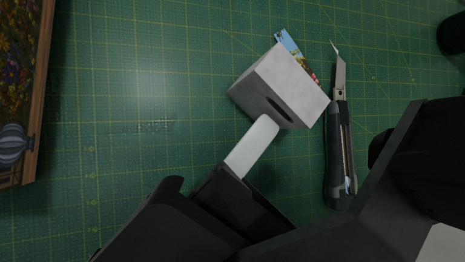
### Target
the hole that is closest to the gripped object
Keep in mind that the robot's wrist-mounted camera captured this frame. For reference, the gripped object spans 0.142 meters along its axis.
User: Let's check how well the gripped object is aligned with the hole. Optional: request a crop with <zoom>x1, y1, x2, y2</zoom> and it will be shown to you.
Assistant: <zoom>210, 70, 320, 180</zoom>
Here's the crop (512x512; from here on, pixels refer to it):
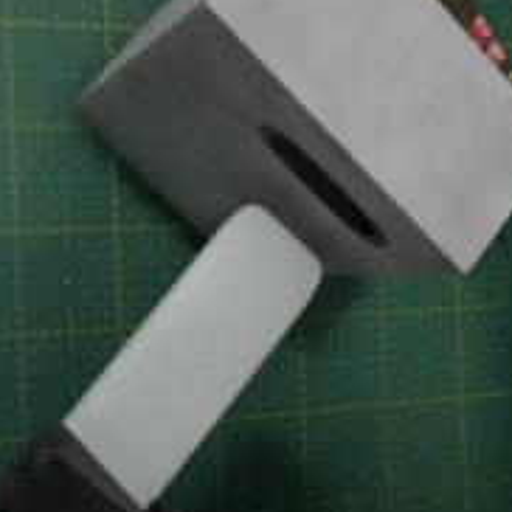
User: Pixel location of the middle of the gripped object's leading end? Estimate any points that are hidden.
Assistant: (290, 233)
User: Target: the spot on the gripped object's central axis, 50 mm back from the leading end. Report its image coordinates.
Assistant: (131, 433)
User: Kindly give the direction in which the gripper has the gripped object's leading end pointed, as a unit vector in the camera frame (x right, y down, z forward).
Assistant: [0.63, -0.77, 0.12]
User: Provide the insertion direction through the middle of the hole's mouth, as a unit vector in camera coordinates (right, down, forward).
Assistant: [0.63, -0.76, 0.19]
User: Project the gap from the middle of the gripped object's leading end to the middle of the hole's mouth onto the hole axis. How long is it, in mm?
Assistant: 5 mm
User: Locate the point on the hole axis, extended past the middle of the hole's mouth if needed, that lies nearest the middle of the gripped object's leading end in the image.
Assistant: (308, 207)
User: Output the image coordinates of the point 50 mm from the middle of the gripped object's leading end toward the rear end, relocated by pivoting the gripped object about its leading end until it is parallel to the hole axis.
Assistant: (132, 433)
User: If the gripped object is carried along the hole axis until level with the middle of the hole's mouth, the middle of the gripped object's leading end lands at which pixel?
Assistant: (304, 215)
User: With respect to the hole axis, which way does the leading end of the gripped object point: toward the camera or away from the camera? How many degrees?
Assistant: Toward, 4°
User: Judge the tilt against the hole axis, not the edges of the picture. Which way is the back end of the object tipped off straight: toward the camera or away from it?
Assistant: The back end is tipped away from the camera.
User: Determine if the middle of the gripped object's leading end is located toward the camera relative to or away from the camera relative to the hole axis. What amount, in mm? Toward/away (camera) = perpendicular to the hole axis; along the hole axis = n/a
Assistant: Away, 15 mm
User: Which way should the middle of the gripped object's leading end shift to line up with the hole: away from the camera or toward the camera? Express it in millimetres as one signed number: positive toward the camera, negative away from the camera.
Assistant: 15
